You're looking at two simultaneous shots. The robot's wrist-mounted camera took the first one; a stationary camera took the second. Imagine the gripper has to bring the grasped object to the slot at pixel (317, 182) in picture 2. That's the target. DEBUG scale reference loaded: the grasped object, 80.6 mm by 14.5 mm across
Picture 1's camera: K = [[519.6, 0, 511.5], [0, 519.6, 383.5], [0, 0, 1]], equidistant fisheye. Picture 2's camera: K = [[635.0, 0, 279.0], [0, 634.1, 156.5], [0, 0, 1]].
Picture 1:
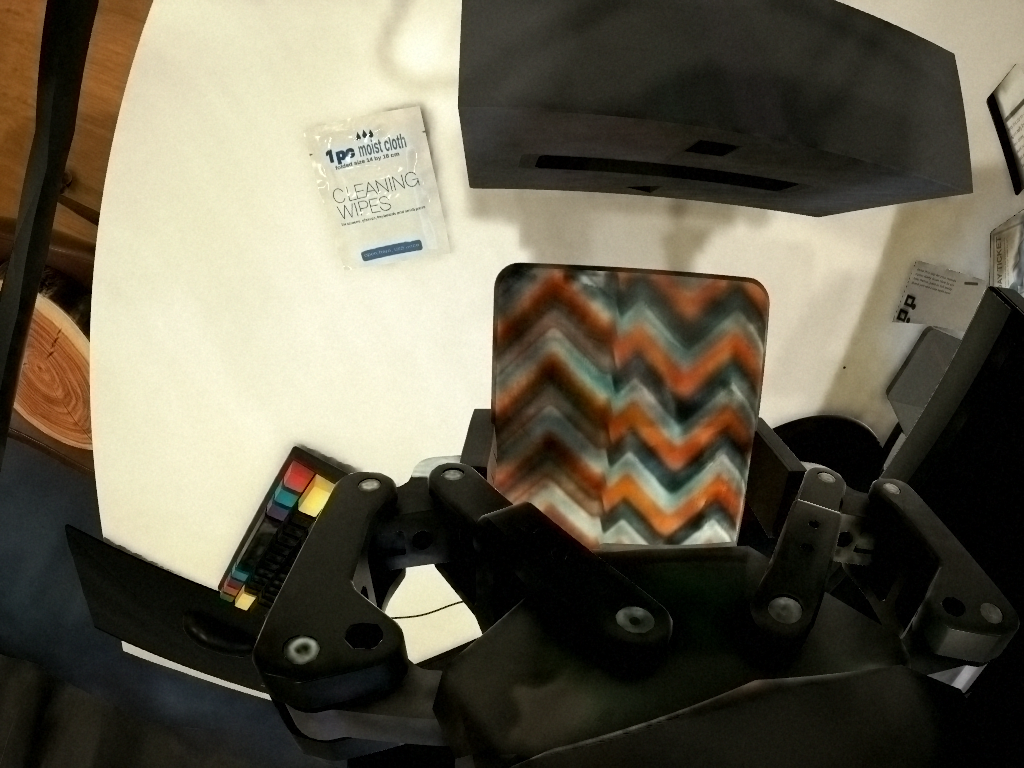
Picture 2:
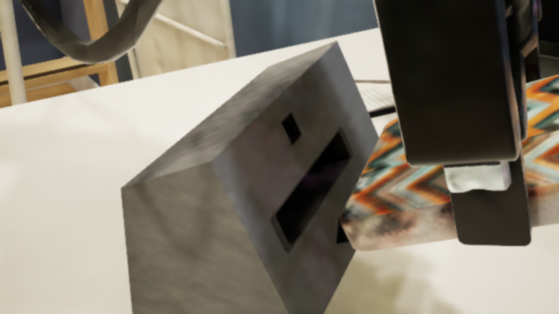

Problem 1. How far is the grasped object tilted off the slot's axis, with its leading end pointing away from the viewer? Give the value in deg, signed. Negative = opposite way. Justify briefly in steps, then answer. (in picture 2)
If it were straight, the grasped object would be seen about 66° from end-on
It's seen about 65° from end-on
Its tail end leans 66 - 65 = 1° toward the viewer, so its leading end points away from the viewer
=> 1

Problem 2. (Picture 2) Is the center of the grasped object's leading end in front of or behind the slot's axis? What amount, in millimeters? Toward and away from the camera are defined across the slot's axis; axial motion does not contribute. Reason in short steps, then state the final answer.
Picture 2: leading end at [369, 180], slot at [317, 182]
Picture 1: leading end at [636, 268], slot at [673, 171]
Let g be the gap along the axis, d the offset away from picture 2's camera, and s the offset downward in picture 2
s ≈ 4.4 mm
In picture 2 it looks 21.1 mm out along the axis: 0.88 g + 0.48 d = 21.1
In picture 1 it looks -10.8 mm across the axis (right is positive): 0.72 d - 0.69 s = -10.8
Solving: g = 29.9 mm, d = -10.8 mm
=> 10.8 mm in front

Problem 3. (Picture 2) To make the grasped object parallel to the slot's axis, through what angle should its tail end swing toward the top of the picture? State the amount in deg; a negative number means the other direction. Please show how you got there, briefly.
Leading end at [369, 180]
50 mm back along its center line: [491, 154]
If it were straight, that would be at [491, 151]
The difference has a component of 3.0 px toward the bottom of the picture
At about 2.71 px/mm, that's 3.0 / 2.71 = 1.1 mm
Its tail end leans asin(1.1 / 50) = 1° that way, so its leading end points toward the top of the picture
=> 1

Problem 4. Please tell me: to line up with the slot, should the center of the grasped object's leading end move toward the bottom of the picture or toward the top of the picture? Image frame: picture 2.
Up

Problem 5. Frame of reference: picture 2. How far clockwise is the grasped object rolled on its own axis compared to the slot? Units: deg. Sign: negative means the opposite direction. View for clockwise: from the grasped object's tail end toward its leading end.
-5
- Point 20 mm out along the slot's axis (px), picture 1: [674, 237]
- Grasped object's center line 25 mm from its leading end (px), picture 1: [631, 354]
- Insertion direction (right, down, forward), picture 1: [0.01, -0.98, -0.18]
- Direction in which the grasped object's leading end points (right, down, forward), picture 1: [0.03, -0.98, -0.19]
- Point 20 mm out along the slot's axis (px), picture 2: [356, 173]
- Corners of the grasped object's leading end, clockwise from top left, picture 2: [385, 122], [397, 148], [351, 252], [335, 221]
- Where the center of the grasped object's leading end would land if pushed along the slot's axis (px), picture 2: [308, 195]
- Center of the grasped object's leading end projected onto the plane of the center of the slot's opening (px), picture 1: [636, 167]
